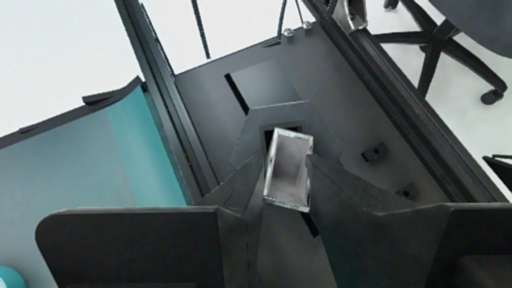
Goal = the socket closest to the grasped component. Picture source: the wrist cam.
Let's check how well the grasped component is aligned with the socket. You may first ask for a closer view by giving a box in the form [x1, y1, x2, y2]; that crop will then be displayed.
[240, 90, 340, 190]
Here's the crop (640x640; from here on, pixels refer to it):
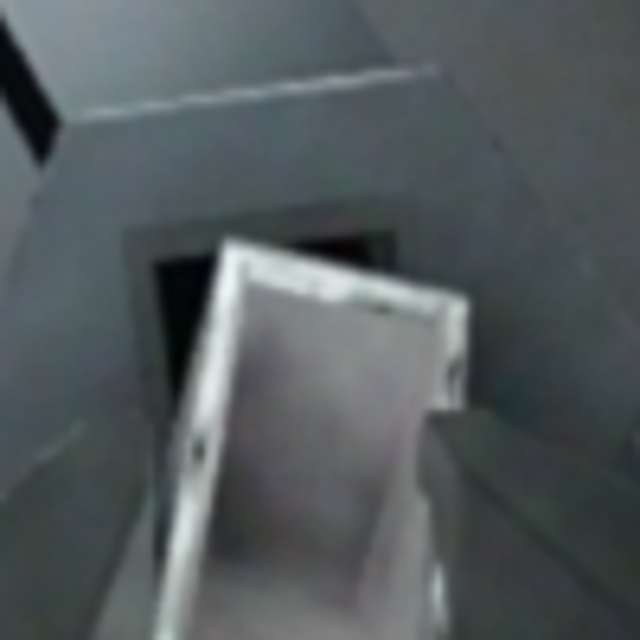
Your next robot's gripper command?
Turn the grasped component 22° counterclockwise, as seen from its back end. Then push it straight in.
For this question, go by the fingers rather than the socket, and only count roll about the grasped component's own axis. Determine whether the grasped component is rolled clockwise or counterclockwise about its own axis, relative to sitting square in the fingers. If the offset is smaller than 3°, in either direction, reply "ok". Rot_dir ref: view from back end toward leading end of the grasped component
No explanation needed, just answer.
clockwise
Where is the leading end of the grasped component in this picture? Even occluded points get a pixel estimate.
(297, 433)
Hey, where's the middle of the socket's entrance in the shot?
(292, 417)
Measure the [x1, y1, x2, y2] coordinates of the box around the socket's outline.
[149, 228, 431, 597]
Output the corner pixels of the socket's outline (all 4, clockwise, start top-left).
(149, 261), (394, 228), (431, 569), (194, 597)
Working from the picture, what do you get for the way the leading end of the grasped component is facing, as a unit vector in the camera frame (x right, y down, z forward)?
[0.03, -0.15, 0.99]
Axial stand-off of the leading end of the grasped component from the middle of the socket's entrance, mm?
Hard to tell when looking along the axis: probably 0 to 11 mm. A side view would settle it.
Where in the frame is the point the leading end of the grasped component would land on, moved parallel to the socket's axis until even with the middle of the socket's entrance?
(292, 419)
